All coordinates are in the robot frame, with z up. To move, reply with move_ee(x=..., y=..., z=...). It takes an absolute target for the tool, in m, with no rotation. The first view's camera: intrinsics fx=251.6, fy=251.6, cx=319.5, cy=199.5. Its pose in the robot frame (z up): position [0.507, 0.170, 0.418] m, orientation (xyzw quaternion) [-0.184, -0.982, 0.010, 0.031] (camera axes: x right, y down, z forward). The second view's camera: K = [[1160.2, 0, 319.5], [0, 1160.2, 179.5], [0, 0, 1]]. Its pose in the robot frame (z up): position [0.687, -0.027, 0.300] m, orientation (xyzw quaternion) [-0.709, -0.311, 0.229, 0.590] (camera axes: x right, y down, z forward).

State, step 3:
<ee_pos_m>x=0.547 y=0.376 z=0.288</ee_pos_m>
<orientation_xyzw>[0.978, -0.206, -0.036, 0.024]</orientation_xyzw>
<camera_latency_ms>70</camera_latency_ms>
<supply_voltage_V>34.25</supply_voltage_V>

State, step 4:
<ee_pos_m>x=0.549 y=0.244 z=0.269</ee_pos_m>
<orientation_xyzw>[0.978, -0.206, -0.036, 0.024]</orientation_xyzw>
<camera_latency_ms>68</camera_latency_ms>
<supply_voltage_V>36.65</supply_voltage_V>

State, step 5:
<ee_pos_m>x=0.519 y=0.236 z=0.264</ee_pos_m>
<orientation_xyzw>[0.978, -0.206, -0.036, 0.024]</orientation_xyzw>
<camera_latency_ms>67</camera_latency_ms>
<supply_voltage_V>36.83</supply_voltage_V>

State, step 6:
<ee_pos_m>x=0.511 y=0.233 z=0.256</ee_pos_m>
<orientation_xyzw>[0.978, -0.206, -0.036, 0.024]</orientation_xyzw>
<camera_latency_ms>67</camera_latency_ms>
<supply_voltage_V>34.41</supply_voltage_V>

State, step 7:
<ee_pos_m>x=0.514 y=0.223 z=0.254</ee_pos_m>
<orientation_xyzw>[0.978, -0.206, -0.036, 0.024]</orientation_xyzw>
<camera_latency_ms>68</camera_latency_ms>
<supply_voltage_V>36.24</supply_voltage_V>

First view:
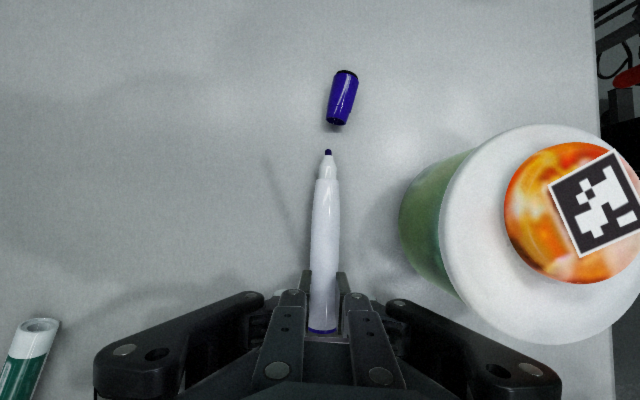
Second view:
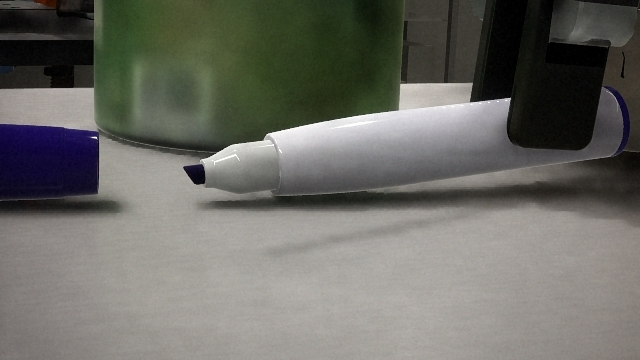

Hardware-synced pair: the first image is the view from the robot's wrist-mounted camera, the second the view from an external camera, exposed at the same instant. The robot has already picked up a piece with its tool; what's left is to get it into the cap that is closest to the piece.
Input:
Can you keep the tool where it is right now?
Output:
move_ee(x=0.514, y=0.223, z=0.254)
